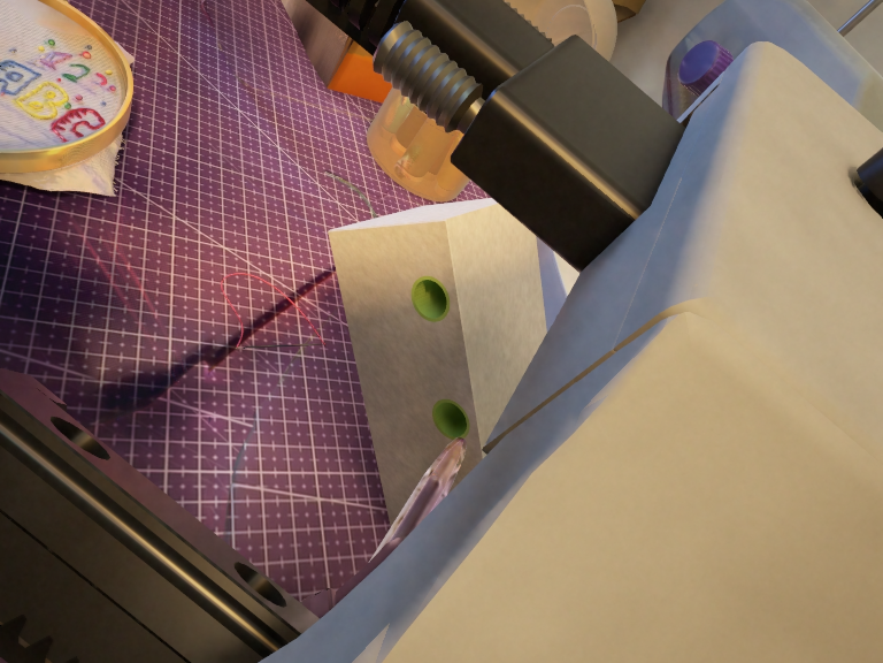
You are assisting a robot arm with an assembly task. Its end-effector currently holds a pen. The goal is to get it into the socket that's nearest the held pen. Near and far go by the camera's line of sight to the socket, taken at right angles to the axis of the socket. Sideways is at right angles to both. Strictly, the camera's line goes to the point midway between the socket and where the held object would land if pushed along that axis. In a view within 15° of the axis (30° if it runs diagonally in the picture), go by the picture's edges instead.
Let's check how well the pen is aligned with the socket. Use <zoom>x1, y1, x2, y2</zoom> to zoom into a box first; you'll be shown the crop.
<zoom>380, 380, 520, 520</zoom>
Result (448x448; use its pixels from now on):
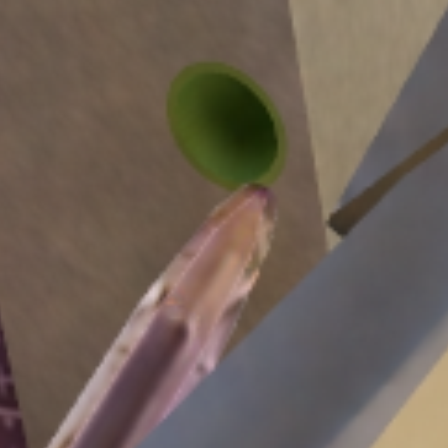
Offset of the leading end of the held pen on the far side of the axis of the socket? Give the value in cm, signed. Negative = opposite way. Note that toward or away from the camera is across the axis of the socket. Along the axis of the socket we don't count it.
-0.2
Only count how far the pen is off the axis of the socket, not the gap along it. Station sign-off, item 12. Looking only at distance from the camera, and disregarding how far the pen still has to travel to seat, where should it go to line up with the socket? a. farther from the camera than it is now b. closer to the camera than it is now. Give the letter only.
a
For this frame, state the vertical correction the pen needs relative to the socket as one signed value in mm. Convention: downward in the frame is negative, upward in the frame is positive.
+7 mm
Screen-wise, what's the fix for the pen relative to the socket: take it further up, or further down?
Take it further up on the screen.
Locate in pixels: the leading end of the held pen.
[265, 188]
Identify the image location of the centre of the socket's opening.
[225, 127]
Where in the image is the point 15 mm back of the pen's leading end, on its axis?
[193, 307]
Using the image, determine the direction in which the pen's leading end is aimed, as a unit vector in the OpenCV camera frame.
[0.44, -0.56, 0.71]
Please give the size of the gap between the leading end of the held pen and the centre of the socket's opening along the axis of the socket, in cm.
0.3
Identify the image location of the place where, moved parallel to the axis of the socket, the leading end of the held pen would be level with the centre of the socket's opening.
[284, 173]
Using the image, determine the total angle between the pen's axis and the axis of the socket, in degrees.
16
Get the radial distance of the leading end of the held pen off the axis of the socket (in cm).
0.7
